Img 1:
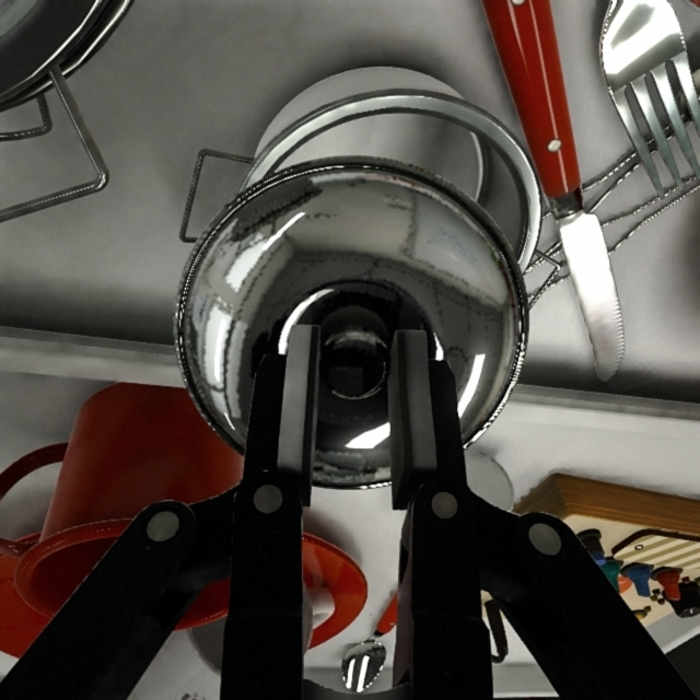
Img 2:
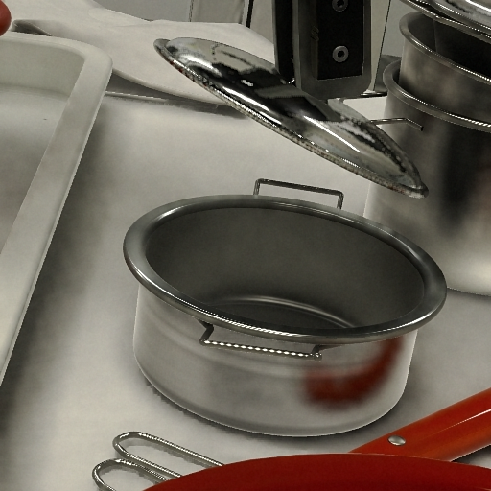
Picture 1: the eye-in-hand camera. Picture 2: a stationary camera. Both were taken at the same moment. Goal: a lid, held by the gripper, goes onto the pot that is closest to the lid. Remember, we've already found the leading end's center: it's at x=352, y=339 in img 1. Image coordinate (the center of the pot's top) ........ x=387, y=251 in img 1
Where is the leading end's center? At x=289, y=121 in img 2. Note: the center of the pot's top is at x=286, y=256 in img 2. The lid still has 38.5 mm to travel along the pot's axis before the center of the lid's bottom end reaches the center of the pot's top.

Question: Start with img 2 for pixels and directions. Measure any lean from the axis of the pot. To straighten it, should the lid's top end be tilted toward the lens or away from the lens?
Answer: Toward the lens, 12 degrees.
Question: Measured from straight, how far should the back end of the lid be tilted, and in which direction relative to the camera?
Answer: 12°, toward the camera
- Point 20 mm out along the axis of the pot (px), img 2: x=296, y=196
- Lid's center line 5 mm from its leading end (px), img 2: x=297, y=106
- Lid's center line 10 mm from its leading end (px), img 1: x=353, y=353
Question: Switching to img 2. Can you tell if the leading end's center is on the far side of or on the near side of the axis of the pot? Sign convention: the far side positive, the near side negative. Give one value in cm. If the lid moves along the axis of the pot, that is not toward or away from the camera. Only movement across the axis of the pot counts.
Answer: 1.41
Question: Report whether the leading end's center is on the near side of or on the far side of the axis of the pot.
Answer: Far side
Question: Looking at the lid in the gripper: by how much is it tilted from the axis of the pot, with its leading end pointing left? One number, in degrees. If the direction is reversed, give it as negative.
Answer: 20
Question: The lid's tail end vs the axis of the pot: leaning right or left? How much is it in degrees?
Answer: 20 deg right
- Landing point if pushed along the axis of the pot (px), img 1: x=339, y=254
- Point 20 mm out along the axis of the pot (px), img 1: x=397, y=291
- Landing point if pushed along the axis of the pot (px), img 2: x=271, y=235
